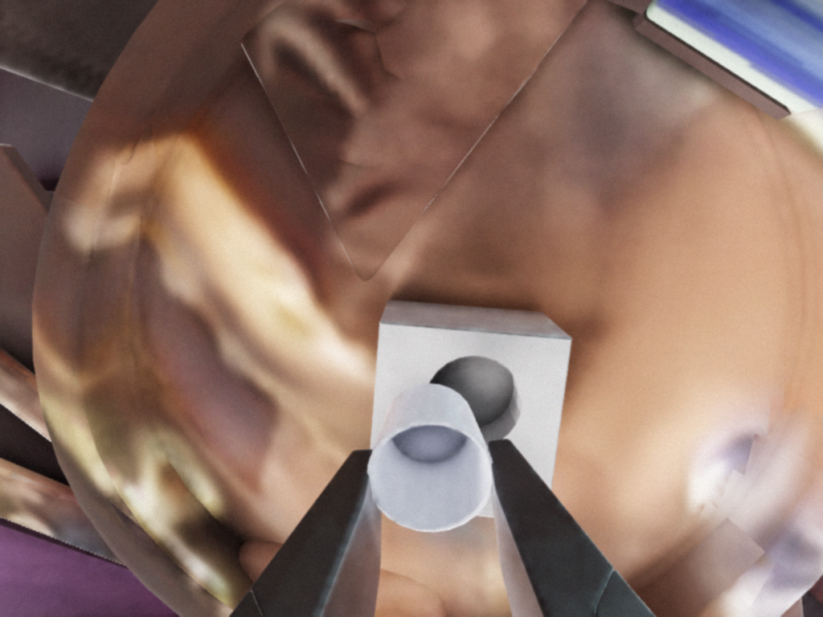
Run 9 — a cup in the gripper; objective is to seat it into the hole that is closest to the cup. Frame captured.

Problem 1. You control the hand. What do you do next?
Swing the cup's back end 7° nearer to the camera, pivoting on its leading end. Shift the cup 10.0 mm to the right and 1.7 mm further from the camera. Then guide it straight in.
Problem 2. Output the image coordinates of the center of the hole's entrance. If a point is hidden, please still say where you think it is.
(473, 402)
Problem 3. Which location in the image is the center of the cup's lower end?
(429, 423)
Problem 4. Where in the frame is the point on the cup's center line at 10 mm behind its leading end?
(429, 449)
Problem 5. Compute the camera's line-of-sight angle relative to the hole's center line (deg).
20
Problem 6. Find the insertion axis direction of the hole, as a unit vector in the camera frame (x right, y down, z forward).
[0.02, -0.17, 0.98]
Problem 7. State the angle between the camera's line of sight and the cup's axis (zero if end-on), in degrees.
28
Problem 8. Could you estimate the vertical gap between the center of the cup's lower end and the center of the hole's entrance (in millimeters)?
13.3
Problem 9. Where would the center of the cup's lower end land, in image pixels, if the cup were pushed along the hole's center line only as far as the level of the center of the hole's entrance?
(428, 401)
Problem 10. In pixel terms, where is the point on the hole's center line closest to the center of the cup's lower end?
(479, 424)
